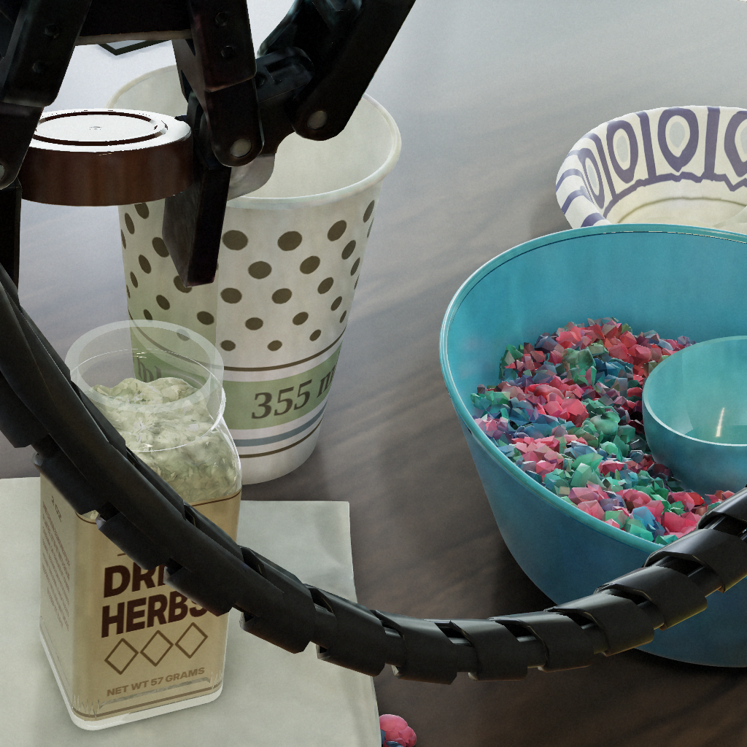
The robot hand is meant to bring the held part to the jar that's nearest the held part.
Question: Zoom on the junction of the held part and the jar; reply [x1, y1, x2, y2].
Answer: [0, 20, 460, 480]
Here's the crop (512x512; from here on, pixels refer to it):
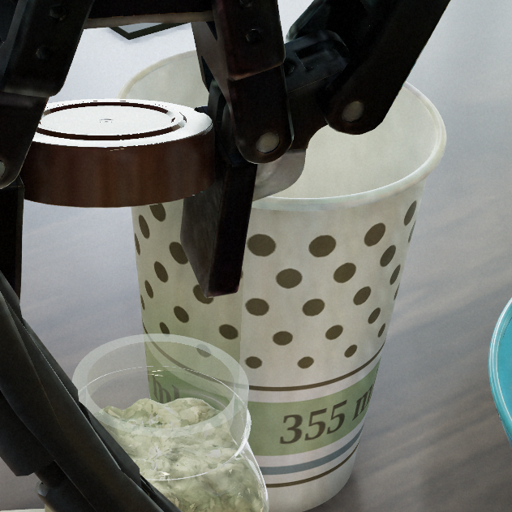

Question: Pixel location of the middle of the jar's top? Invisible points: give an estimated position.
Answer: [161, 383]

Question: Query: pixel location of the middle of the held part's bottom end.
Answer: [108, 179]

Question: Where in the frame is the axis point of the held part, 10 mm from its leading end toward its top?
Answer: [106, 132]

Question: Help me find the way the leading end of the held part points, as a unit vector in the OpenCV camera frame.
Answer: [-0.02, 0.93, 0.37]

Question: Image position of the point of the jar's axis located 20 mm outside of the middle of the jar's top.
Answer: [164, 306]

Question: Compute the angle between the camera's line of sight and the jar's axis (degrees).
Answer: 54

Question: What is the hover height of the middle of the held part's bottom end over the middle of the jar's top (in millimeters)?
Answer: 41

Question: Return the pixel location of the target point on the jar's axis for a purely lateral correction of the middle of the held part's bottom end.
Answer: [168, 222]

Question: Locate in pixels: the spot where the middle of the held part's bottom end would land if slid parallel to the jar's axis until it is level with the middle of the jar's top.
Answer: [104, 338]

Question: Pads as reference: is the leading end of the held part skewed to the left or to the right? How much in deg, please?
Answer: 1° left

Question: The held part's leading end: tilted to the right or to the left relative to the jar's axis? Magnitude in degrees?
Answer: 4° right

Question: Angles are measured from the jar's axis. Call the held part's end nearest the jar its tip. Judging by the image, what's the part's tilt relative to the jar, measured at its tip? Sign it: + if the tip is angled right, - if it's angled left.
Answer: 4°

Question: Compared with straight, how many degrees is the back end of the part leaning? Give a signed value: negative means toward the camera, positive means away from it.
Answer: +15°

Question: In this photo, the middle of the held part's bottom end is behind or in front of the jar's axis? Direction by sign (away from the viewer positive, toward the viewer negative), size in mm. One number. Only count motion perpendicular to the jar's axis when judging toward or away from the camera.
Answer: 16

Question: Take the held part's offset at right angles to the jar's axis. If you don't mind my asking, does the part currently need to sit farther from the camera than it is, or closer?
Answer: closer
